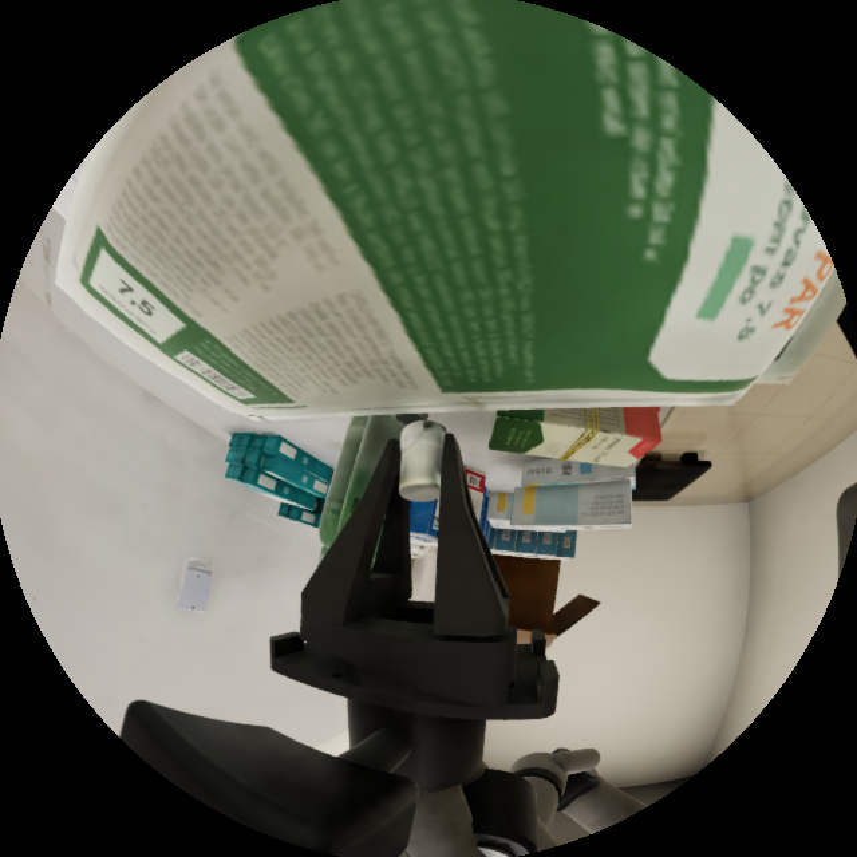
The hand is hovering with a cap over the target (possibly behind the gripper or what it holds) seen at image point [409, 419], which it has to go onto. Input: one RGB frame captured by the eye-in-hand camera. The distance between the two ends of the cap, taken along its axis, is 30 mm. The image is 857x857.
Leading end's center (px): [424, 434]
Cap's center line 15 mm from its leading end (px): [422, 462]
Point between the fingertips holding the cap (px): [424, 440]
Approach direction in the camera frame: [0.19, -0.89, 0.42]
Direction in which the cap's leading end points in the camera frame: [0.05, -0.80, 0.60]
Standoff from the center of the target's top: 6.0 mm
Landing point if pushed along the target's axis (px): [426, 422]
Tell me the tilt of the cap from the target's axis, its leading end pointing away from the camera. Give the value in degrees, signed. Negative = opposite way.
12.8
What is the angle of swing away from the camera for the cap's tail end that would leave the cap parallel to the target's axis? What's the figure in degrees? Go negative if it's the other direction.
12.8
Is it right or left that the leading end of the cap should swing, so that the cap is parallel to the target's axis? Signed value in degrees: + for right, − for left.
6.5
